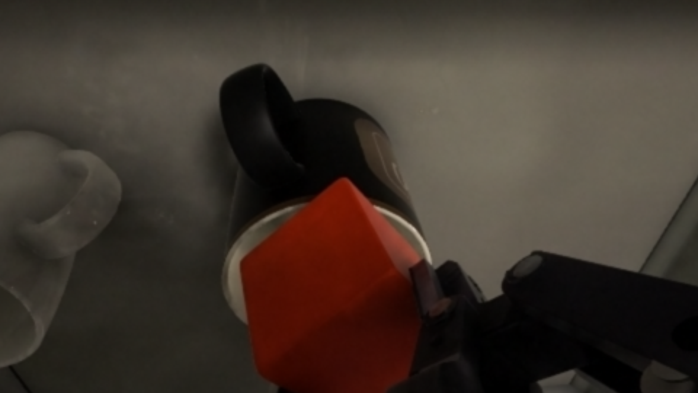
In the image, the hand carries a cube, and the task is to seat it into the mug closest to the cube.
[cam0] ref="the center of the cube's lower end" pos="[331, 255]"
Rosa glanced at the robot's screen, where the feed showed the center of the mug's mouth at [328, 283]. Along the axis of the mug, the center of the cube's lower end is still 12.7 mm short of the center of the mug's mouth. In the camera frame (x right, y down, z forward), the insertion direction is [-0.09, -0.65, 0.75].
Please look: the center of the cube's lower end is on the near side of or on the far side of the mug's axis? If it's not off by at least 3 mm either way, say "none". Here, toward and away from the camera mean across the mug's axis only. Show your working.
Leading end at [331, 255], mug at [328, 283]
Gap along the axis ≈ 12.7 mm
Pushed straight in, it lands at [329, 233]
Its miss has a component of 50.2 px to the near side
Scale that way ≈ 1.75 px/mm
Offset = 50.2 / 1.75 = 28.7 mm
=> Near side
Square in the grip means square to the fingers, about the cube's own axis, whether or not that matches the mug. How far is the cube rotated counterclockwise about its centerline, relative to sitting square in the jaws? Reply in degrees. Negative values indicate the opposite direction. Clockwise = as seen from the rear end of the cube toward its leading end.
-1
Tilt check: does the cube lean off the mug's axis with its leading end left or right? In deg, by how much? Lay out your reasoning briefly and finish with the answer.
Leading end at [331, 255]
30 mm back along its center line: [354, 312]
If it were straight, that would be at [338, 318]
The difference has a component of 17.0 px right
At about 3.07 px/mm, that's 17.0 / 3.07 = 5.5 mm
Its rear end leans asin(5.5 / 30) = 11° that way, so its leading end points left
=> 11° left
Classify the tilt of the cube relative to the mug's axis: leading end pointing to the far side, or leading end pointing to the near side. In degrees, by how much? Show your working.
Leading end at [331, 255]
30 mm back along its center line: [354, 312]
If it were straight, that would be at [338, 318]
The difference has a component of 3.0 px to the near side
At about 1.97 px/mm, that's 3.0 / 1.97 = 1.5 mm
Its rear end leans asin(1.5 / 30) = 3° that way, so its leading end points to the far side
=> 3° to the far side
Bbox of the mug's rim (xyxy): [227, 205, 425, 343]
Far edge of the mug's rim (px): [334, 343]
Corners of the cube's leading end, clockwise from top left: [236, 260], [343, 173], [415, 250], [322, 321]
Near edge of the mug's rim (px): [320, 205]
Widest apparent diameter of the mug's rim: 199 px
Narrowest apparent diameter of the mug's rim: 138 px
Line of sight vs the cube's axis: 42°
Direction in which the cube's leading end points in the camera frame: [-0.27, -0.59, 0.76]
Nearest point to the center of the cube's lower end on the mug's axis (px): [330, 306]
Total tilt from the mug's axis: 11°
